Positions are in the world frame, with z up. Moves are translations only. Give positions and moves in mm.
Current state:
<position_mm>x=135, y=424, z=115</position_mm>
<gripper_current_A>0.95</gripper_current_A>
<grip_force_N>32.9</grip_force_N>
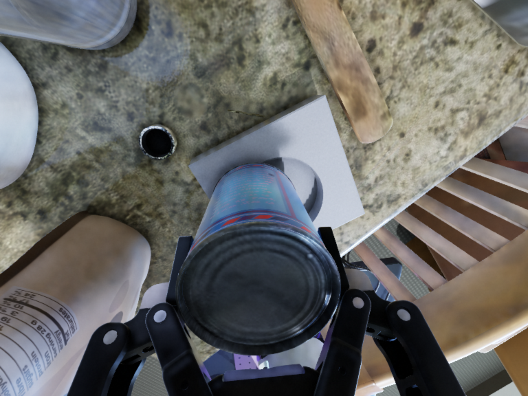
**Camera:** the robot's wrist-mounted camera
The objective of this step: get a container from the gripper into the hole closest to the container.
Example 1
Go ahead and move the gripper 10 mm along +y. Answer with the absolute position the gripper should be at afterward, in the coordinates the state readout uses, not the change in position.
x=135, y=434, z=115
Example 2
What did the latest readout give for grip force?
32.9 N
